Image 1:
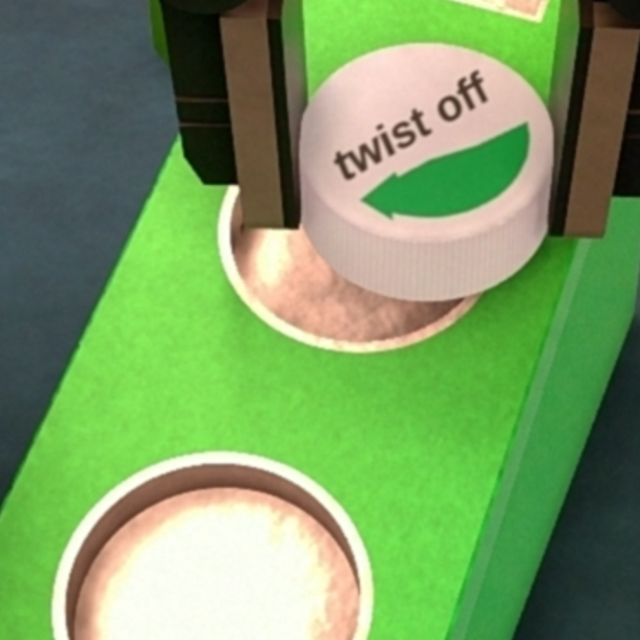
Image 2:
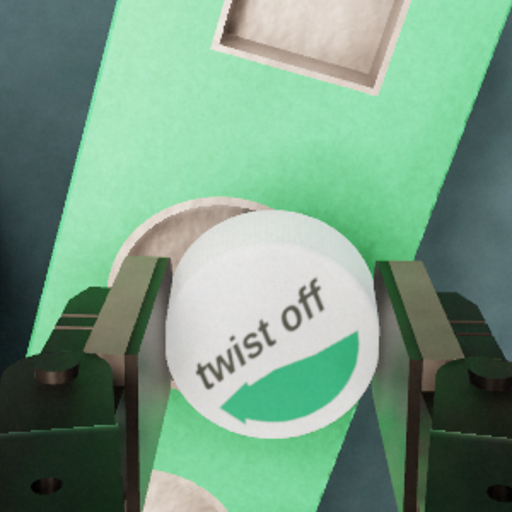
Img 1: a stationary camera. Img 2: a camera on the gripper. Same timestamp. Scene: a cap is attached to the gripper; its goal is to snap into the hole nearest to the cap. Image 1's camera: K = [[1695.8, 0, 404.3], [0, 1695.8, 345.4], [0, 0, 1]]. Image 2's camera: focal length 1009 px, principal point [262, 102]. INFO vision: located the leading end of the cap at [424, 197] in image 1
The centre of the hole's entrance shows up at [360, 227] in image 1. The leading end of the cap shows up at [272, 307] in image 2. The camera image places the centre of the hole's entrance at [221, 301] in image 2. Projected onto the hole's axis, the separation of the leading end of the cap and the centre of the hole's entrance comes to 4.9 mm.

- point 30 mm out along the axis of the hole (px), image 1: [358, 86]
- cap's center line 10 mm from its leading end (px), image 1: [426, 147]
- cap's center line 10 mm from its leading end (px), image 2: [272, 337]
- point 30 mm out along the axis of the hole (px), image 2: [212, 414]
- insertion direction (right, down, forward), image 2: [0.00, -0.33, 0.95]
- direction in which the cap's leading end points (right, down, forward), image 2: [0.01, -0.26, 0.97]
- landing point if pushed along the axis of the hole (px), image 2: [272, 291]
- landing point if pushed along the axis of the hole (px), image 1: [423, 218]
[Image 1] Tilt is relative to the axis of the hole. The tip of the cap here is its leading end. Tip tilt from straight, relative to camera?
4° toward the camera.
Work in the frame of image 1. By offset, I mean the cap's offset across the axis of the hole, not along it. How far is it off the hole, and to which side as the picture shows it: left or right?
8.3 mm to the right
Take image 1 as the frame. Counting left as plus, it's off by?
-8.3 mm
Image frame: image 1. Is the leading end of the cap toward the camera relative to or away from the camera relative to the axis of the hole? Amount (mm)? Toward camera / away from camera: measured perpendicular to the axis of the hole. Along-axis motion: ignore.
away, 1.7 mm
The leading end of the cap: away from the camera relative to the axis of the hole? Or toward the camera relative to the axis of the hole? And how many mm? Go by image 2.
toward, 2.1 mm
